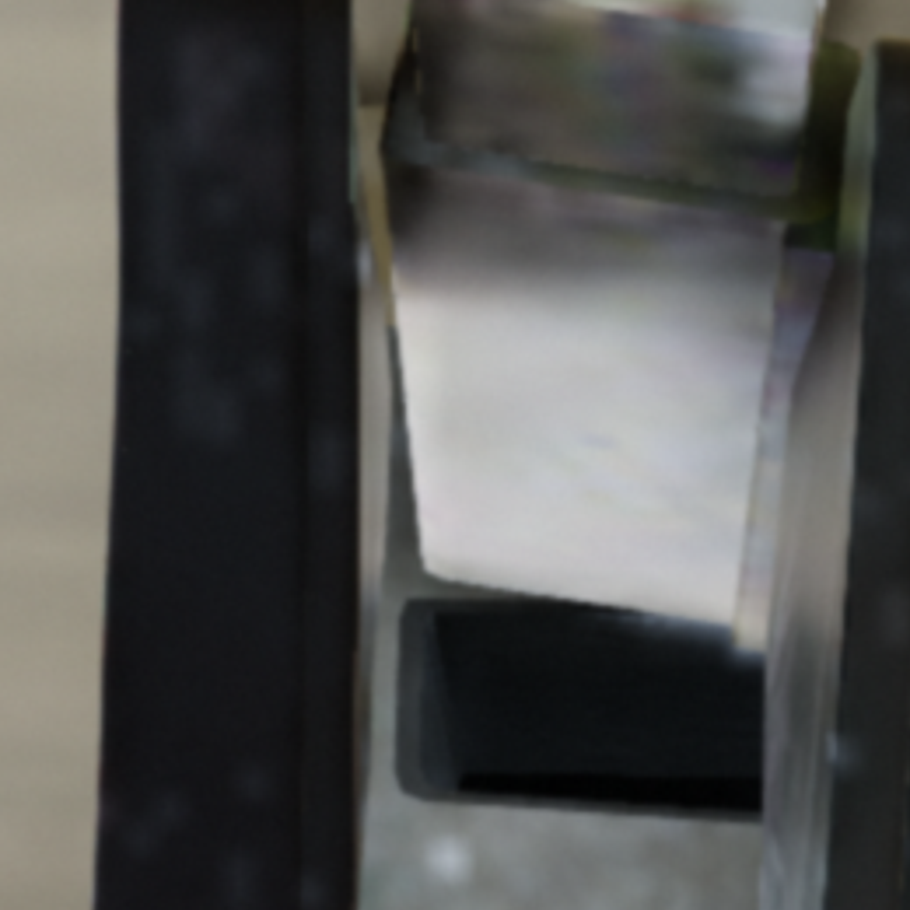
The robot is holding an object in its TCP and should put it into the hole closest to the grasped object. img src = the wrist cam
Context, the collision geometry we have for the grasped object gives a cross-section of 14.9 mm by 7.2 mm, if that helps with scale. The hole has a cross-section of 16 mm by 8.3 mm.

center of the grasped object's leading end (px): (610, 544)
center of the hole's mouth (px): (615, 711)
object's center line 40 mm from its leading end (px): (622, 140)
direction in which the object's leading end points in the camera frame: [0.02, 0.32, 0.95]

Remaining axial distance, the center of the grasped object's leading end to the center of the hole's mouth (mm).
Unclear from nearly end-on: roughly 0 to 13 mm. A side view would settle it.
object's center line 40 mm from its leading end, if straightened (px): (593, 179)
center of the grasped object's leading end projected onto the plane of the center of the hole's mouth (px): (611, 566)
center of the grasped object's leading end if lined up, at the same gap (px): (614, 691)

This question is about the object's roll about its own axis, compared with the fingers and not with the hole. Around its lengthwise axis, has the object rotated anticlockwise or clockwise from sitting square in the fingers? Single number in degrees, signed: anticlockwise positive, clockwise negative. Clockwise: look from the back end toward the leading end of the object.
-8

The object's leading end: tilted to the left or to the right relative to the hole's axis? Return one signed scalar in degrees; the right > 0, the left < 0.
-1

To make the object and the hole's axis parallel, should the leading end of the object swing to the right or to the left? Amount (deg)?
right, 1°

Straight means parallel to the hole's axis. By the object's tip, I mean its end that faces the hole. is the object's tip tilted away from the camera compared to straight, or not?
no

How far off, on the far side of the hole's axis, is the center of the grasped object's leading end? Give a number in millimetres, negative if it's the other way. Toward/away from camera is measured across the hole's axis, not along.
6

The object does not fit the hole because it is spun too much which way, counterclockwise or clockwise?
clockwise
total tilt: 2°
